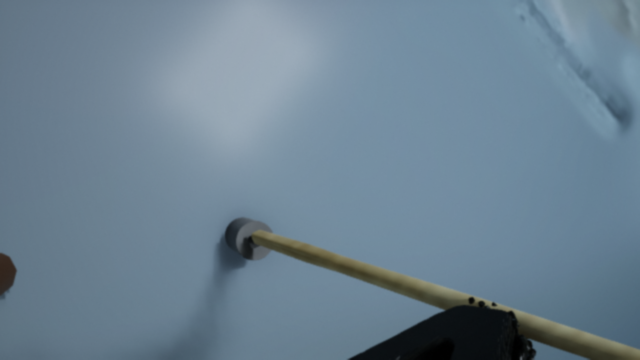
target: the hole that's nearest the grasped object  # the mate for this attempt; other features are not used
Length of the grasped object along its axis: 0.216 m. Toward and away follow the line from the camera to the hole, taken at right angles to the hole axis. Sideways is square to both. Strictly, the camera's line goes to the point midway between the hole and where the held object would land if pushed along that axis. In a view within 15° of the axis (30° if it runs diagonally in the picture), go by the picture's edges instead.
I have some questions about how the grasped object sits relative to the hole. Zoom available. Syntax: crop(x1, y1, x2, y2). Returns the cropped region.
crop(220, 180, 320, 280)
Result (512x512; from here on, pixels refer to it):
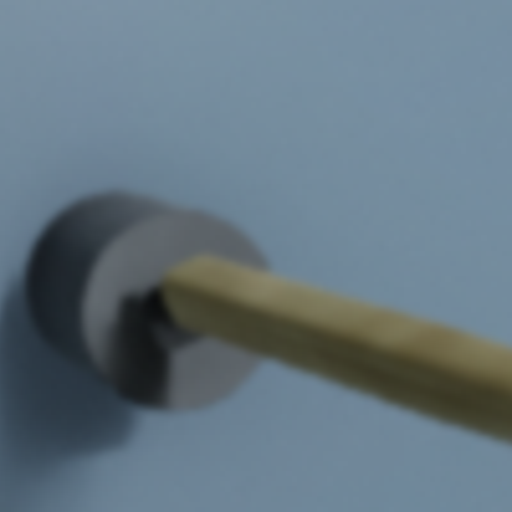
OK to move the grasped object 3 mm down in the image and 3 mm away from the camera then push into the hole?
No. Swing the grasped object's rear end 5° toward the camera, pivoting on its leading end. Then make that move, and guide it straight in.
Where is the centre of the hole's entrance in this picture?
(181, 311)
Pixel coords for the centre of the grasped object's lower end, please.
(191, 290)
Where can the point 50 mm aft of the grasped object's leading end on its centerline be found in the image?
(374, 350)
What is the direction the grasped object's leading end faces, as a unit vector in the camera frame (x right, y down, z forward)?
[-0.46, 0.00, 0.89]
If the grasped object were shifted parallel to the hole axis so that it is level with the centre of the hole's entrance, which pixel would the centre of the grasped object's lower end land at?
(165, 279)
